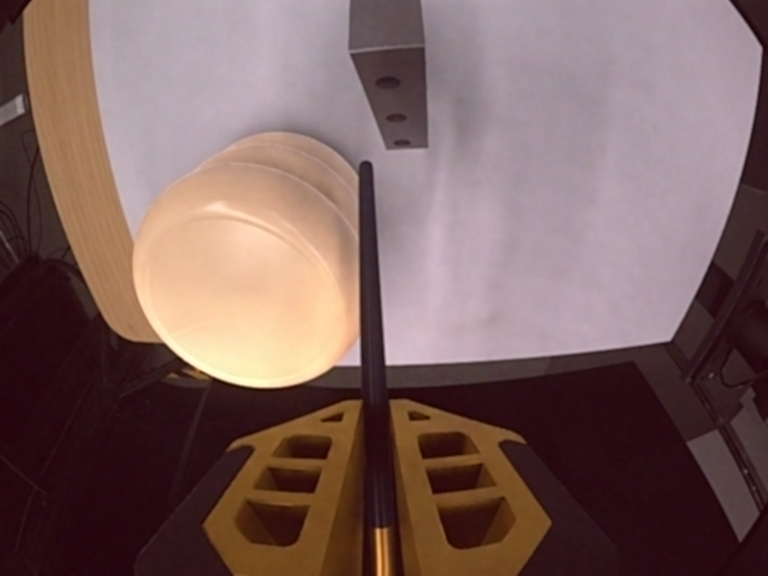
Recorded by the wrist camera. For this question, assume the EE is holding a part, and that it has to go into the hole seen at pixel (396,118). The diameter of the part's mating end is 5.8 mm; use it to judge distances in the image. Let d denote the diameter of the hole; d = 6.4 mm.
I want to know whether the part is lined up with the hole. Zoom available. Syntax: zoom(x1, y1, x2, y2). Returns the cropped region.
zoom(270, 100, 450, 280)
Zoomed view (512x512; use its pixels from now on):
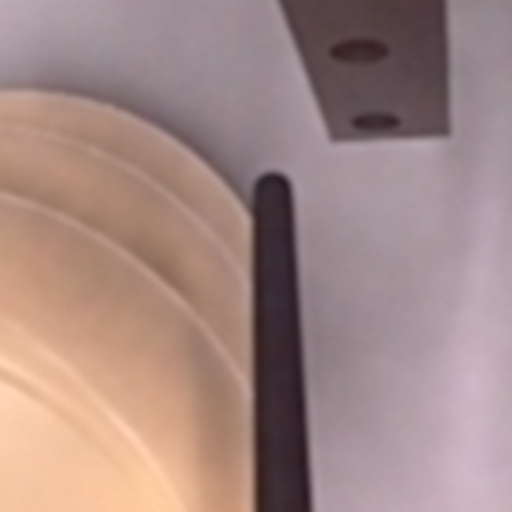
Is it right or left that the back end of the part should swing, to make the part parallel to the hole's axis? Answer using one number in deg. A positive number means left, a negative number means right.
1
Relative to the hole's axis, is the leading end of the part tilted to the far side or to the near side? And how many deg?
far side, 8°
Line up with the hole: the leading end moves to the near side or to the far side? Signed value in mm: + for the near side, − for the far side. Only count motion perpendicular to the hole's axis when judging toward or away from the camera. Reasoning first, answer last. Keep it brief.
Leading end at (272, 174), hole at (359, 51)
Gap along the axis ≈ 13.4 mm
Pushed straight in, it lands at (271, 61)
Its miss has a component of 7.6 px to the far side
Scale that way ≈ 3.86 px/mm
Offset = 7.6 / 3.86 = 2.0 mm
Final answer: 2.0
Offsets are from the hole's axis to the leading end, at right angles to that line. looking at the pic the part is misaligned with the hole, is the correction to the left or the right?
to the right
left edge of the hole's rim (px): (329, 52)
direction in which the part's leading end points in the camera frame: [-0.04, -0.99, 0.11]
